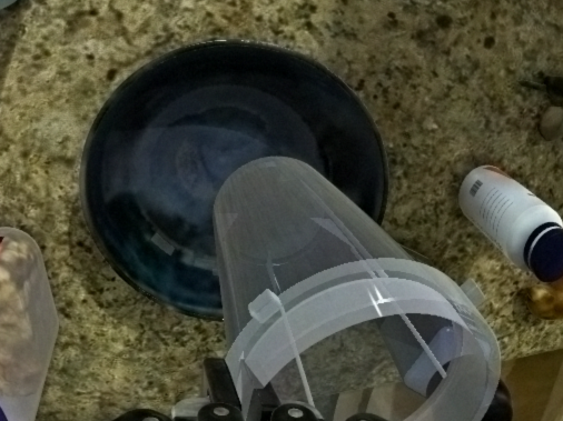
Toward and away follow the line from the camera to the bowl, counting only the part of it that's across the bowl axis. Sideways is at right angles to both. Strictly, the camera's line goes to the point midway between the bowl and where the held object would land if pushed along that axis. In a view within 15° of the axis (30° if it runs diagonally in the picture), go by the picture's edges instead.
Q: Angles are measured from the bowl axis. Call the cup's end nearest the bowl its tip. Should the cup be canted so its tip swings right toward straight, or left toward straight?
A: Right
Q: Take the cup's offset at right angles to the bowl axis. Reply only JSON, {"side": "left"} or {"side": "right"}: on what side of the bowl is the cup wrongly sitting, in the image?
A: {"side": "right"}
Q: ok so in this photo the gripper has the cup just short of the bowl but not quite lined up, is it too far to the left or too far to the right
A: too far to the right
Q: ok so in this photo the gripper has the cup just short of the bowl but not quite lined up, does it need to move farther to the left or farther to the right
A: farther to the left
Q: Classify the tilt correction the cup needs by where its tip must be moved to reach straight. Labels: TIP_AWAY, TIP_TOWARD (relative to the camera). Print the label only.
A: TIP_AWAY
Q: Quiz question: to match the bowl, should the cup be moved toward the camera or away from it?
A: Toward it
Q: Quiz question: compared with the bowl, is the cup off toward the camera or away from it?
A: Away from it
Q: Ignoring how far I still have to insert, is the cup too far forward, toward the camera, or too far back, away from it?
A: It's too far back.
